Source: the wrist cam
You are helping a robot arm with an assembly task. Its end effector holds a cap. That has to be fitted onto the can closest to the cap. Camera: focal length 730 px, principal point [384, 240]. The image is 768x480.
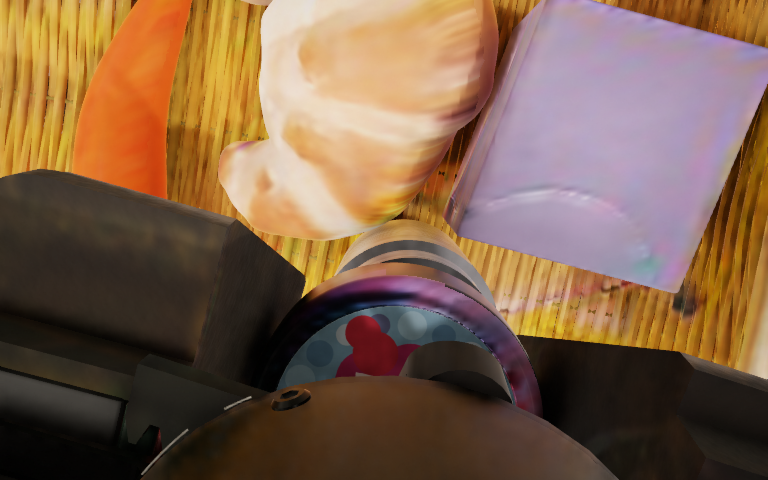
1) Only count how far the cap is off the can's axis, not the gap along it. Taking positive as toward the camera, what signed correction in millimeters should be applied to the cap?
+1.0 mm
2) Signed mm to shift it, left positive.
-3.8 mm
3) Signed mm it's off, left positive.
3.8 mm
